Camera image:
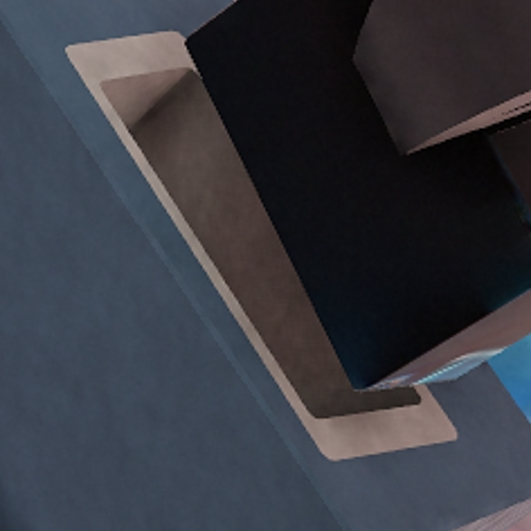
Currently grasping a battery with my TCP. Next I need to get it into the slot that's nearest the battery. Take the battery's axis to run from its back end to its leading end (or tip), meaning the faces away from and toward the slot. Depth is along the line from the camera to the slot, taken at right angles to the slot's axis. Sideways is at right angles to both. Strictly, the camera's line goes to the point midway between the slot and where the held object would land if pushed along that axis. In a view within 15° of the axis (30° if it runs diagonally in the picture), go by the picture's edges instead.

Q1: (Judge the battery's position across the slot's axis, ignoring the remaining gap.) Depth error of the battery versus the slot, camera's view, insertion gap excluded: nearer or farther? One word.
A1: nearer
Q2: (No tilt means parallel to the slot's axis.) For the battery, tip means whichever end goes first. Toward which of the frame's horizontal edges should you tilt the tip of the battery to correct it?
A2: Toward the bottom edge
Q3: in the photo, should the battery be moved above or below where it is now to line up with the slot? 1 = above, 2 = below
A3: 1
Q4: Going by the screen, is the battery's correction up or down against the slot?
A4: The correction is up on the screen.
